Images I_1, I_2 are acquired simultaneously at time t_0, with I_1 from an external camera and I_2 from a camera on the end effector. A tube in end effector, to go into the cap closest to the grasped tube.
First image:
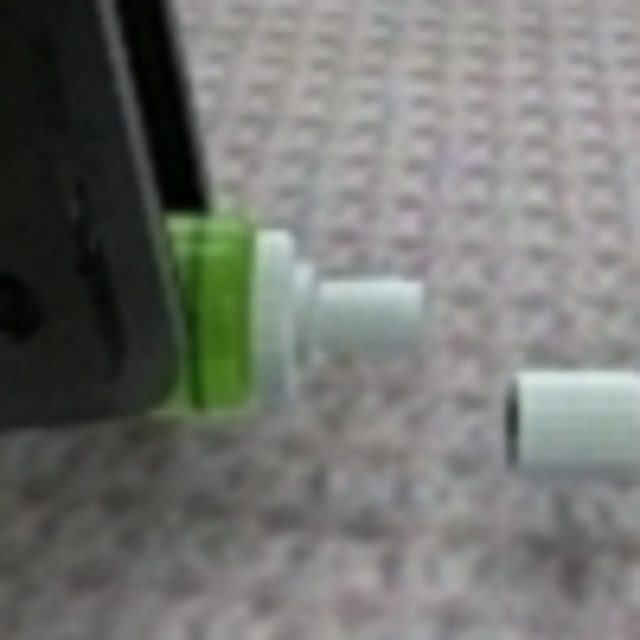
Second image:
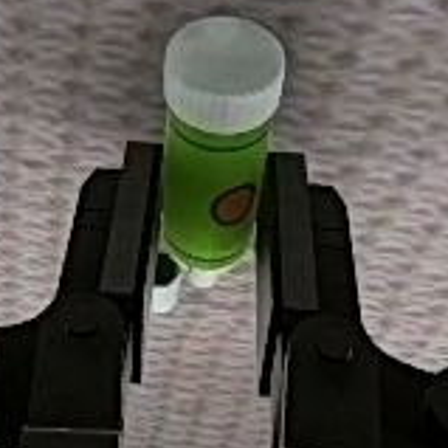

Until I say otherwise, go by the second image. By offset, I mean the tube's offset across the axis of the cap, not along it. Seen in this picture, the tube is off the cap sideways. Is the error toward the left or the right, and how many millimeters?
Toward the right, 9.2 mm

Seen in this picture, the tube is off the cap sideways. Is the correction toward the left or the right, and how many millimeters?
Toward the left, 9.2 mm

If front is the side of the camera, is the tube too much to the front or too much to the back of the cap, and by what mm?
Too much to the front, 5.4 mm.

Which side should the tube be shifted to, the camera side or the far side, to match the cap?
The far side, 5.4 mm.
